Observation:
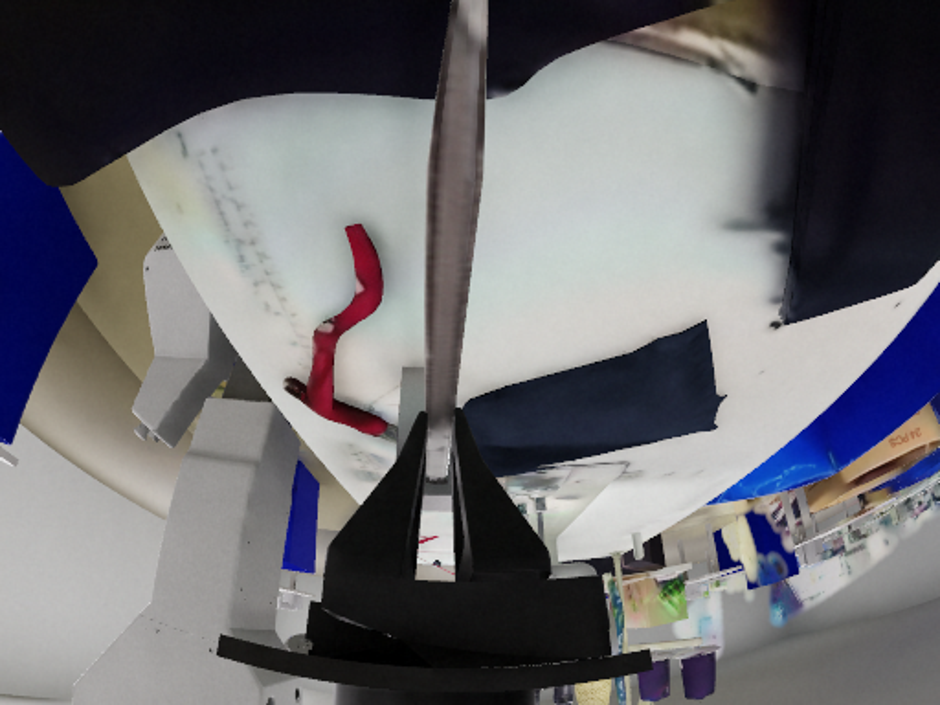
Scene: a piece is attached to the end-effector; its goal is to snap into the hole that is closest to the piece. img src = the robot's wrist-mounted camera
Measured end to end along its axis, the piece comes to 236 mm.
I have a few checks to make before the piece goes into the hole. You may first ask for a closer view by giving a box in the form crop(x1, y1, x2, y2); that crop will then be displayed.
crop(360, 330, 550, 520)
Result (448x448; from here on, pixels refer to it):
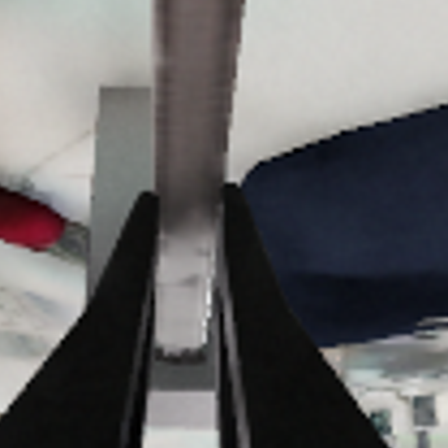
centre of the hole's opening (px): (180, 356)
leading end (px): (180, 343)
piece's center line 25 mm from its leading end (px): (182, 305)
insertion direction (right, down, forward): [-0.07, 0.61, 0.79]
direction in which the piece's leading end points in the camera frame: [-0.09, 0.59, 0.80]

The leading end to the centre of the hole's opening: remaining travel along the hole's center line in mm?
Can't tell exactly at this size: about 12 to 37 mm. A closer look would help.
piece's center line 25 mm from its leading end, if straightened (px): (181, 302)
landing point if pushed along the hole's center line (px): (180, 364)

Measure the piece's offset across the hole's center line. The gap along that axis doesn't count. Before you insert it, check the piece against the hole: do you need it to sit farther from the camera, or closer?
Farther

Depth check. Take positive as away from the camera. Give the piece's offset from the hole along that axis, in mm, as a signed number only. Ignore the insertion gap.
-2

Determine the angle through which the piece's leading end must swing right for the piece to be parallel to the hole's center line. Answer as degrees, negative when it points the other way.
1
